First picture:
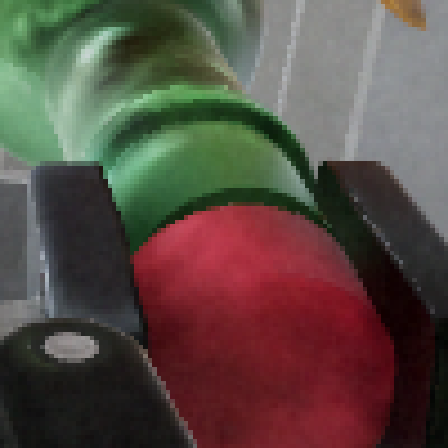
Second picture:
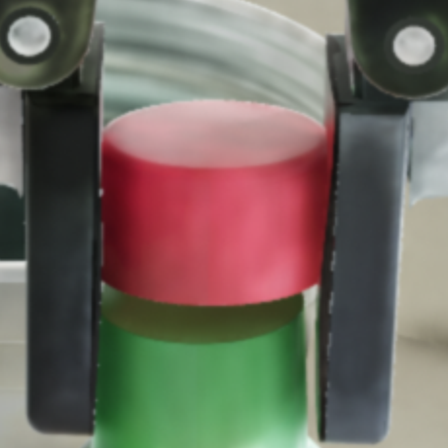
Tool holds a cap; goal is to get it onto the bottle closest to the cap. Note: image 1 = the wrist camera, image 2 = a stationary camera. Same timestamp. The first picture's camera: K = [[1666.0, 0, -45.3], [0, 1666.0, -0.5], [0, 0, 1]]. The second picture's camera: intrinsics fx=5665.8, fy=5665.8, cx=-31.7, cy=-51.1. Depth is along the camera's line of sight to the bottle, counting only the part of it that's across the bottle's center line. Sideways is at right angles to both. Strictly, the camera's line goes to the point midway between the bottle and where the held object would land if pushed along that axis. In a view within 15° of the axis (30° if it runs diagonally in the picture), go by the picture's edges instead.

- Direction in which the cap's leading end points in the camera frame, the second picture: [0.01, 0.96, 0.29]
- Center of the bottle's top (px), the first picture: [237, 289]
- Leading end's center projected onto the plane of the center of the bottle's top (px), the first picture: [224, 301]
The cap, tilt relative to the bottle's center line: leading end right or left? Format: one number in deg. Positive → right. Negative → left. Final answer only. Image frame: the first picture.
2
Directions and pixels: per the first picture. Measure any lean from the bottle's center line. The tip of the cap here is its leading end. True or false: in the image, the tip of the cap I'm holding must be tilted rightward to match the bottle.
False
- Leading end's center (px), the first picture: [231, 316]
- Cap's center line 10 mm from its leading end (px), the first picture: [256, 377]
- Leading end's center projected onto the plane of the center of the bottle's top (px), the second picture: [211, 294]
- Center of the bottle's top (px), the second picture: [199, 299]
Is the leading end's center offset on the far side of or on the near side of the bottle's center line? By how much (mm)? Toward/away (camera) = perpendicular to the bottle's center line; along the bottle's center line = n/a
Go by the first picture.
Far side, 0.5 mm
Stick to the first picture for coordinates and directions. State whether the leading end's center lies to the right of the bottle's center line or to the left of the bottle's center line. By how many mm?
Left, 1.6 mm
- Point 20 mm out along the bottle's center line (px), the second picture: [199, 115]
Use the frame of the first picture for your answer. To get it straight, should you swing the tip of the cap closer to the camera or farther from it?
farther
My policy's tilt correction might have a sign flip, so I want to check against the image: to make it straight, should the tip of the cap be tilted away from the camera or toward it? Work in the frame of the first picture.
The tip should be tilted away from the camera.
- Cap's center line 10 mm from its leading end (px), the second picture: [212, 171]
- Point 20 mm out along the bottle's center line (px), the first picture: [292, 396]
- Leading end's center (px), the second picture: [211, 265]
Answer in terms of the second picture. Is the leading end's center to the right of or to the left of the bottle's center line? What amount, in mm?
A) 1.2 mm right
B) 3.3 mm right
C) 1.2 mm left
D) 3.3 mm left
A
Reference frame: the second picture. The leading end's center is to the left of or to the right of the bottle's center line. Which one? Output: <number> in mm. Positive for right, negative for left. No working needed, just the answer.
1.2
